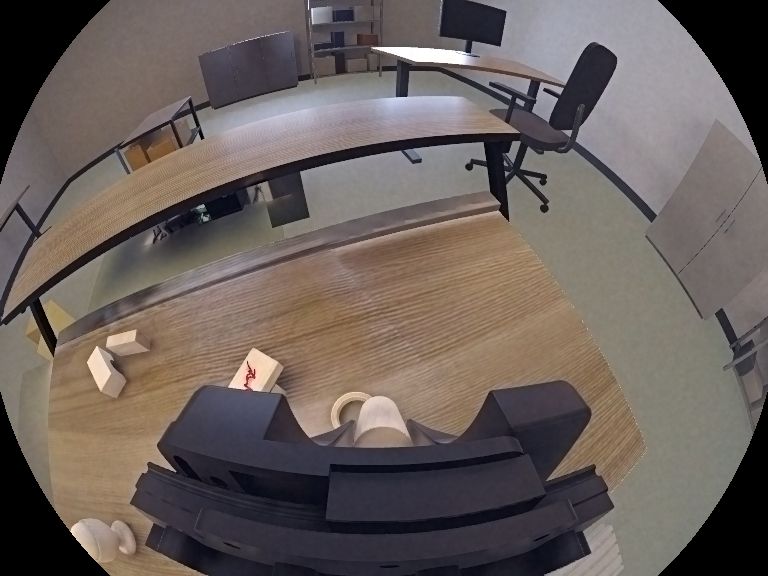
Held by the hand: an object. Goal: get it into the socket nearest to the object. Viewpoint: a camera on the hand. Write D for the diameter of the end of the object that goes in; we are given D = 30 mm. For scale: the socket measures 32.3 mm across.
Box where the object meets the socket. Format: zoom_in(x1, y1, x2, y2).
zoom_in(310, 340, 460, 490)
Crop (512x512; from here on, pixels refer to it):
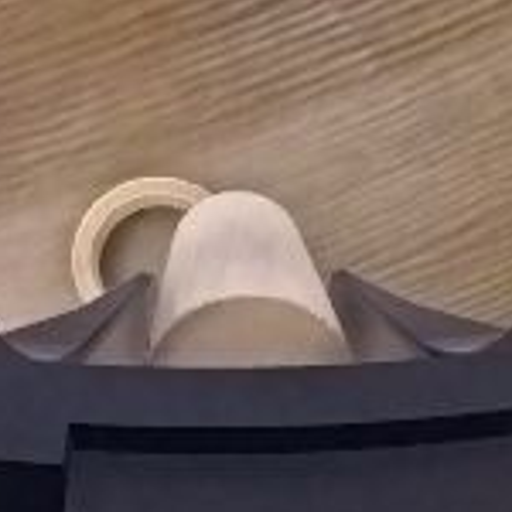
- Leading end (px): (236, 254)
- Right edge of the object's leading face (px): (302, 253)
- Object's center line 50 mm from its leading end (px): (241, 314)
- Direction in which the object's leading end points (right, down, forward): [-0.03, 0.24, 0.97]
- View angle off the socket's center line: 8 deg
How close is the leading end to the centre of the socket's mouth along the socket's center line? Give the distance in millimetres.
Hard to tell from nearly end-on: about 5 to 30 mm. A look from the side would help.
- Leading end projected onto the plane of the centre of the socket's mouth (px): (236, 261)
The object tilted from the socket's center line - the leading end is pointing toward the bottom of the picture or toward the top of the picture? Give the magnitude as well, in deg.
Up, 20 deg
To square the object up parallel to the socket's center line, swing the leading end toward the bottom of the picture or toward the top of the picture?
Down
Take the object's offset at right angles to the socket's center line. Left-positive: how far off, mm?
-19.3 mm
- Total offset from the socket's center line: 19.3 mm
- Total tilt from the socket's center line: 20 deg
